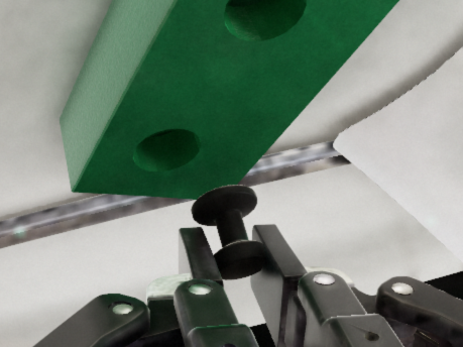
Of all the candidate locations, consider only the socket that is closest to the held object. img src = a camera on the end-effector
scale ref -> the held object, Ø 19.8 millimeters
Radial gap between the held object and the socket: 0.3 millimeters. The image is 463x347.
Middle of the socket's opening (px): [167, 151]
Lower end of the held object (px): [223, 201]
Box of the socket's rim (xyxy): [133, 128, 200, 171]
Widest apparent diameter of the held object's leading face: 67 px
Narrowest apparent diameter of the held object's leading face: 30 px
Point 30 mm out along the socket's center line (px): [192, 239]
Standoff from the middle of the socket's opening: 16.1 mm
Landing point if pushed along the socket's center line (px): [208, 157]
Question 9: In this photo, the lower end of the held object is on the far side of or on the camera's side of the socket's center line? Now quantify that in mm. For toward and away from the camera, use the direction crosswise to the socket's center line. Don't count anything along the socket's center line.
9.9 mm to the far side
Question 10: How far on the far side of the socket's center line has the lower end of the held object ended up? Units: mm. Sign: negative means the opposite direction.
9.9
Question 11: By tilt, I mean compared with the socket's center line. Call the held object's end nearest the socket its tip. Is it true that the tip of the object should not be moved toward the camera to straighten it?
Yes
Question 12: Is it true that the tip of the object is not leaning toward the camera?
No
